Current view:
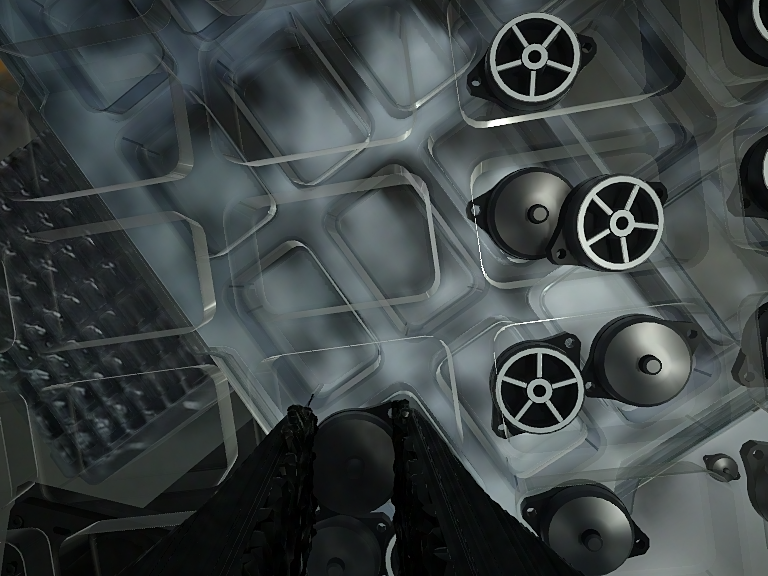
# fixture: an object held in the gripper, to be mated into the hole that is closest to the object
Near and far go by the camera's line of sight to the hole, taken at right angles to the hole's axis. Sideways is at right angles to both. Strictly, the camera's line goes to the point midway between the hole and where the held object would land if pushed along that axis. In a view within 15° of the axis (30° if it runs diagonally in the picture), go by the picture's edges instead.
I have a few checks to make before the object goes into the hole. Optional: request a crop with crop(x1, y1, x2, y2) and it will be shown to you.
crop(200, 226, 550, 576)
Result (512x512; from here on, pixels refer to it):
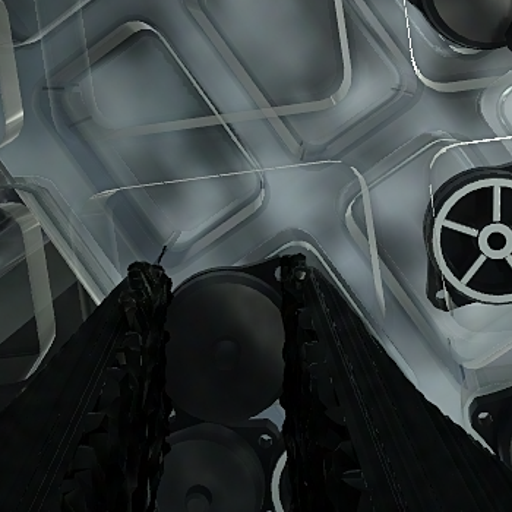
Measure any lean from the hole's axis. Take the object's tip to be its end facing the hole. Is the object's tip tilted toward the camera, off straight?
No.
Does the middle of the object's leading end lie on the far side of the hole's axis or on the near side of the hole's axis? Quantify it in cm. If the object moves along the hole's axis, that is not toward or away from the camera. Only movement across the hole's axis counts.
Far side, 0.70 cm
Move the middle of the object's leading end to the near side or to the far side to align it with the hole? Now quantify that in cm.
Near side, 0.70 cm
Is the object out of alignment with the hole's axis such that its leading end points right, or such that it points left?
Left
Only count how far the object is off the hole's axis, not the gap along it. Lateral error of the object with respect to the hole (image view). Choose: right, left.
Right
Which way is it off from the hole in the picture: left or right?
Right
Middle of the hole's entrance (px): (227, 269)
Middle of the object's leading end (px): (225, 339)
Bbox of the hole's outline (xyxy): [68, 155, 392, 378]
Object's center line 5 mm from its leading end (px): (225, 348)
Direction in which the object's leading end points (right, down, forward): [-0.06, 0.09, 0.99]
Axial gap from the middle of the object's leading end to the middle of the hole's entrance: 0.49 cm
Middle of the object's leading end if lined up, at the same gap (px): (222, 280)
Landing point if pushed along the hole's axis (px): (231, 326)
